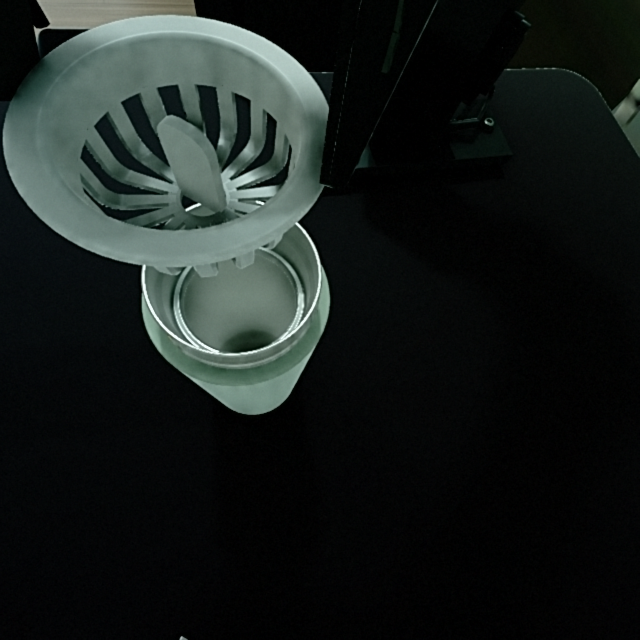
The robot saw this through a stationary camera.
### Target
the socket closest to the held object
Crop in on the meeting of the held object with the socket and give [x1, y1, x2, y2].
[50, 50, 440, 440]
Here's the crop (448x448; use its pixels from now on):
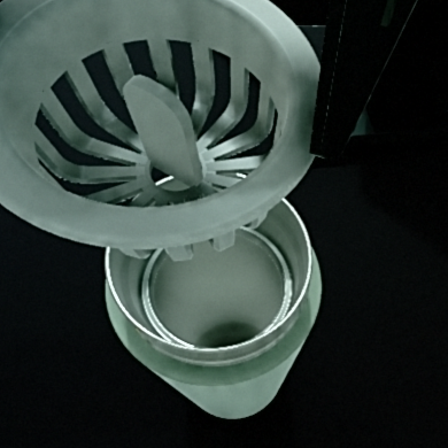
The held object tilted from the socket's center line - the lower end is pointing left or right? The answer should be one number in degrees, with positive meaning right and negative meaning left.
1
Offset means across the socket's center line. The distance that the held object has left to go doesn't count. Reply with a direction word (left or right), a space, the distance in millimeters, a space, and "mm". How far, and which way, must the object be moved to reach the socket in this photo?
right 3.2 mm
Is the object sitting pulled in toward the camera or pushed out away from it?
Pulled in toward the camera, 3.6 mm.
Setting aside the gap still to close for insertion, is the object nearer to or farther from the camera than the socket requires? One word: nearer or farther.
nearer
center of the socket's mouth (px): [213, 253]
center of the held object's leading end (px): [177, 174]
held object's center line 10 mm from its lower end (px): [163, 127]
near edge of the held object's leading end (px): [196, 261]
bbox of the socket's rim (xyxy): [110, 173, 308, 347]
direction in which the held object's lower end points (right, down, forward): [-0.12, 0.31, 0.94]
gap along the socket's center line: 35.9 mm
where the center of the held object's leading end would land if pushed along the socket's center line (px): [202, 269]
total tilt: 1 degree
